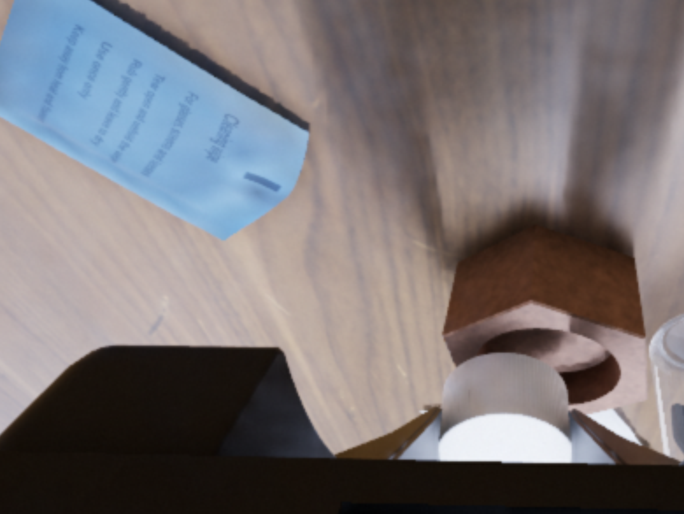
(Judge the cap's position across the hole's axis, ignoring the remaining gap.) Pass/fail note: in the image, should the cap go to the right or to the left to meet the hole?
To the right
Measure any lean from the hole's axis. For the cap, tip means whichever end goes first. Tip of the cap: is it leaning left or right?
Left.
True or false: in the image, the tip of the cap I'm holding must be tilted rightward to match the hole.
True
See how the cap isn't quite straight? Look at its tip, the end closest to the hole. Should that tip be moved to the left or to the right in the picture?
Right
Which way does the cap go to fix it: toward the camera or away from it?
Toward the camera, 6.1 mm.
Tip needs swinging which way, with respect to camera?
Toward the camera.
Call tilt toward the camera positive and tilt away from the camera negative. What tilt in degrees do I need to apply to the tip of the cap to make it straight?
+10°
